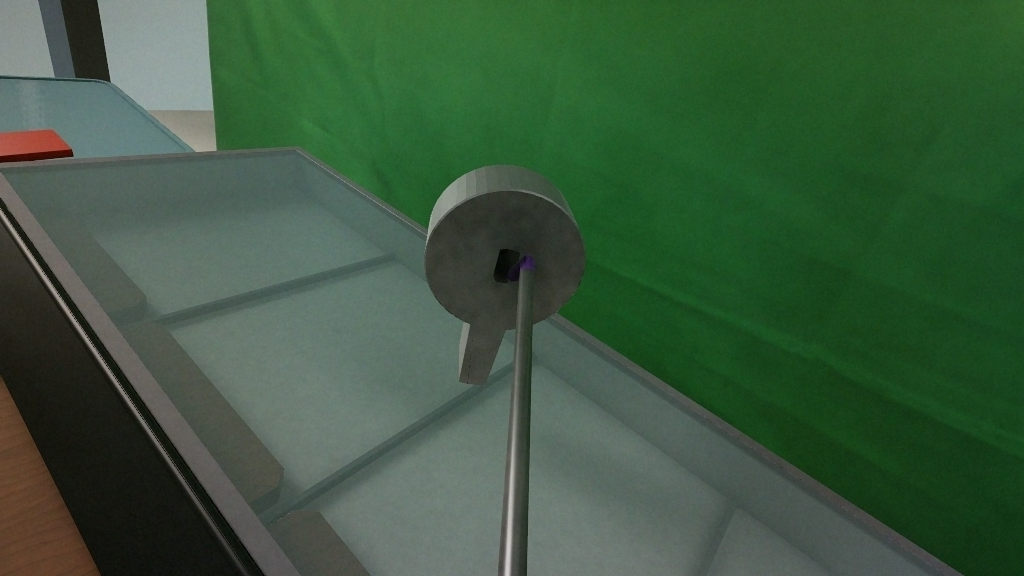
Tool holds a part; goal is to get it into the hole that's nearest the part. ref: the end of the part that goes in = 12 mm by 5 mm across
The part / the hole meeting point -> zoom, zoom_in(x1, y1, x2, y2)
zoom_in(440, 210, 580, 350)
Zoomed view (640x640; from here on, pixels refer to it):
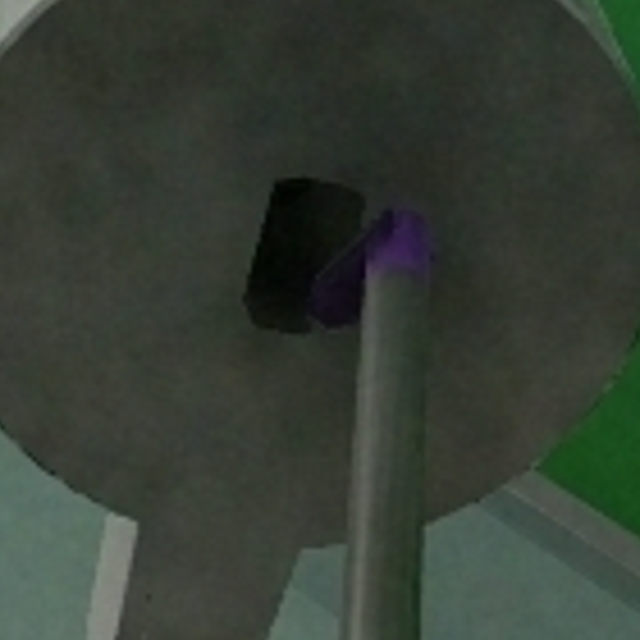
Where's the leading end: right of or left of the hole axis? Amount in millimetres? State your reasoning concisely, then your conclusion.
Leading end at (370, 257), hole at (301, 257)
Gap along the axis ≈ 2.2 mm
Pushed straight in, it lands at (368, 244)
Its miss has a component of 67.8 px right
Scale that way ≈ 11.88 px/mm
Offset = 67.8 / 11.88 = 5.7 mm
Answer: right, 5.7 mm
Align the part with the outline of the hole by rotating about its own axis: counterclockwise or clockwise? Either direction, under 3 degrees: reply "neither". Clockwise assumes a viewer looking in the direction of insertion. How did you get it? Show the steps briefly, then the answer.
Across its leading end, its midline runs from (349, 238) to (392, 275)
Matched to the hole, that would run from (341, 249) to (399, 264)
So it's rolled about 29° clockwise
Answer: counterclockwise
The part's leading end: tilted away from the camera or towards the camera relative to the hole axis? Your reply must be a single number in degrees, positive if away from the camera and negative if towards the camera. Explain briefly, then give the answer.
If it were straight, the part would be seen about 30° from end-on
It's seen about 29° from end-on
Its back end leans 30 - 29 = 1° towards the camera, so its leading end points away from the camera
Answer: 1
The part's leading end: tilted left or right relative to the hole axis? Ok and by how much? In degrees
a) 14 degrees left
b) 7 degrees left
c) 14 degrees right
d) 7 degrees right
d
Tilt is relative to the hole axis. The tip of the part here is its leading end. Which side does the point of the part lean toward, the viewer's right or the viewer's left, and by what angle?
The viewer's right, 7°
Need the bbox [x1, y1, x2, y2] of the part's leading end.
[313, 199, 435, 308]
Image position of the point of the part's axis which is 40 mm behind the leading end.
(350, 540)
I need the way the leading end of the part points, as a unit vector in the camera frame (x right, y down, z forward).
[0.05, -0.52, 0.85]
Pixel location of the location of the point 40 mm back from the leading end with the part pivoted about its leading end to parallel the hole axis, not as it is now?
(426, 547)
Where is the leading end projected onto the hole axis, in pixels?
(303, 271)
